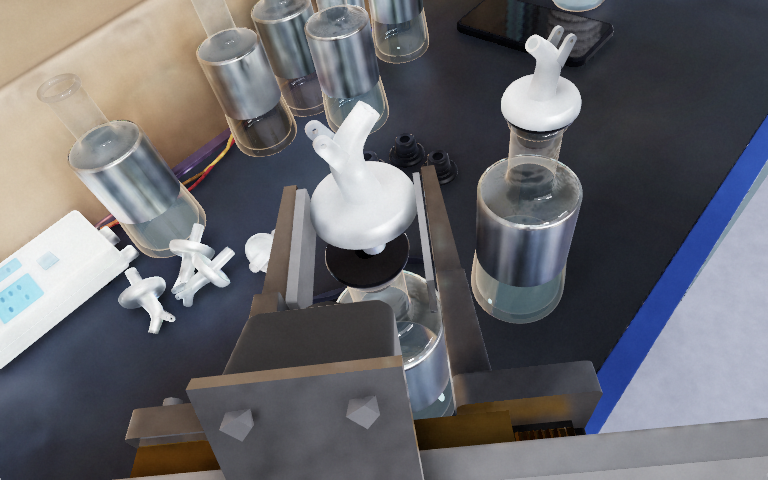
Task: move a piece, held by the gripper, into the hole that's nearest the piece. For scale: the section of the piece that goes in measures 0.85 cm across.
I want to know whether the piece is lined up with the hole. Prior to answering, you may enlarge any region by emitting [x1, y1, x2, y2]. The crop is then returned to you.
[330, 170, 480, 320]
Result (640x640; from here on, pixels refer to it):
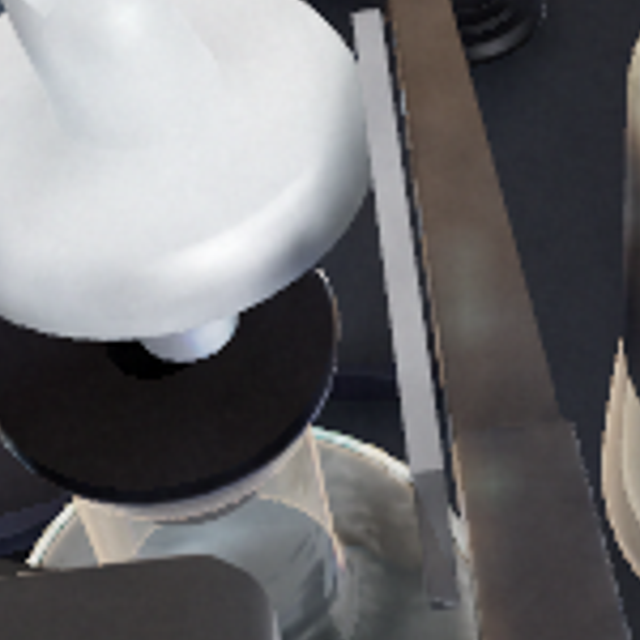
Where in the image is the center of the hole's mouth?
(155, 337)
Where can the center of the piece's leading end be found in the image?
(188, 325)
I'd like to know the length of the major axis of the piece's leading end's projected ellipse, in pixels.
102 px
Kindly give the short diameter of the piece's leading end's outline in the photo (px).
76 px
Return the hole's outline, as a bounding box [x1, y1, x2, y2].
[104, 296, 206, 379]
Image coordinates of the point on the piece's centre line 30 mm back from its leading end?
(119, 57)
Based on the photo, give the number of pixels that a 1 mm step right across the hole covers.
11.0
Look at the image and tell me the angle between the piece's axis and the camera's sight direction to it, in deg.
41.5°
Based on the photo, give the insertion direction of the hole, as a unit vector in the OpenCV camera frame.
[0.15, 0.60, 0.79]
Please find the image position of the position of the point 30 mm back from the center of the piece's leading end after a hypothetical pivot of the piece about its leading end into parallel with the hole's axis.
(119, 77)
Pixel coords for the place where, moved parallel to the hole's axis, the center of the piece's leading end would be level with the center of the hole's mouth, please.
(212, 413)
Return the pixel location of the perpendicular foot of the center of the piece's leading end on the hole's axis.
(128, 247)
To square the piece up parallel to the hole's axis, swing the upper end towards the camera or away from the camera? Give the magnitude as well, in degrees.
Towards, 3.8°
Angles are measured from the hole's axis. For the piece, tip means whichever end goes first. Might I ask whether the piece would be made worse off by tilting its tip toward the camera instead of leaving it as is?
Yes
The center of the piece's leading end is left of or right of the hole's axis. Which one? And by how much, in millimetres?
Right, 3 mm
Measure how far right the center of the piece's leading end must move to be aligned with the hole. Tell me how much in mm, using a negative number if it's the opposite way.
-3
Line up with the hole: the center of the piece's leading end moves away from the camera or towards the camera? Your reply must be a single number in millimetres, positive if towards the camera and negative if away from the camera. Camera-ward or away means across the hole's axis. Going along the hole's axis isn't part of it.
-10
